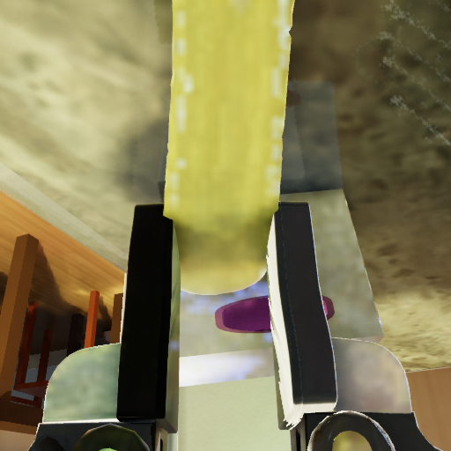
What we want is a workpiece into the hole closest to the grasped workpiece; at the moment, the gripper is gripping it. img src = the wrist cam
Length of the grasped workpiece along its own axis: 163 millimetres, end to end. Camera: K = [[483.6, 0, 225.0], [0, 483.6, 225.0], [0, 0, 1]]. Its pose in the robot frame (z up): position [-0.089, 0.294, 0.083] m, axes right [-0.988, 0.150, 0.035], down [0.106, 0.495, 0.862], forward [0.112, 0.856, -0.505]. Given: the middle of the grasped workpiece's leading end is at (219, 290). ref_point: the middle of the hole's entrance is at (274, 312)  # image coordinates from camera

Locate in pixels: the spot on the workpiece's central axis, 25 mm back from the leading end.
(216, 245)
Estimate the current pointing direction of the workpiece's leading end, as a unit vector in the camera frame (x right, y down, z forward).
[0.01, 0.49, 0.87]
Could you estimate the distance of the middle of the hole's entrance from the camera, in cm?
12.9 cm
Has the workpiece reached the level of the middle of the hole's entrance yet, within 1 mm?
No
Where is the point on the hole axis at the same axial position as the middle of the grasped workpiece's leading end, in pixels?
(278, 301)
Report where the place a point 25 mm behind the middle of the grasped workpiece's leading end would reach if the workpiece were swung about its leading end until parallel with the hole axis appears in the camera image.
(218, 243)
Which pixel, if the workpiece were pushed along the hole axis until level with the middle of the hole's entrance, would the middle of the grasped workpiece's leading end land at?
(219, 302)
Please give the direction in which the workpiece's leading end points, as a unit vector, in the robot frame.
[0.14, 0.99, -0.02]
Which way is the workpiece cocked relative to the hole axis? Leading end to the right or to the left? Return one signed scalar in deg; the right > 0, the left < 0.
1
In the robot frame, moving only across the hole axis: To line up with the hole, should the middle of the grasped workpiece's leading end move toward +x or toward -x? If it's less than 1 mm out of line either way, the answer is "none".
-x
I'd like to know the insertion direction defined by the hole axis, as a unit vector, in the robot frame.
[0.16, 0.99, 0.00]
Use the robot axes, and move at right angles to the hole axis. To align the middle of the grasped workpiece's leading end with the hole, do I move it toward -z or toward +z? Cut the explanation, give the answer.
+z
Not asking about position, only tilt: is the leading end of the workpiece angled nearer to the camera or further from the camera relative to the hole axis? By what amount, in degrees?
1° further
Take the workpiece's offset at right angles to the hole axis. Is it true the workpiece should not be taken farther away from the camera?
Yes
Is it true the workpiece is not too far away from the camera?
No
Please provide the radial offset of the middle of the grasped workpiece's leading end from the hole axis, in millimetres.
15
